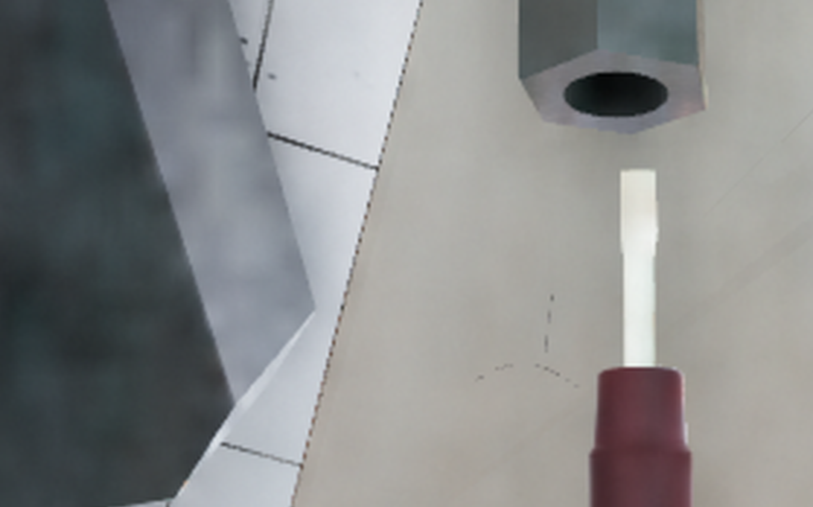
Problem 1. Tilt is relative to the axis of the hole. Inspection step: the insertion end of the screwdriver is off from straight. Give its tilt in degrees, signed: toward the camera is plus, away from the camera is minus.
5°
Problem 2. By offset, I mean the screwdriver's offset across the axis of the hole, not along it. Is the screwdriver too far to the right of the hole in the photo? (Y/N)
Y
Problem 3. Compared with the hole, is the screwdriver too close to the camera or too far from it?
Too close
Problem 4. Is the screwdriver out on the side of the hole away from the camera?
No
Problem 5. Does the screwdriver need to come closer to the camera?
No.
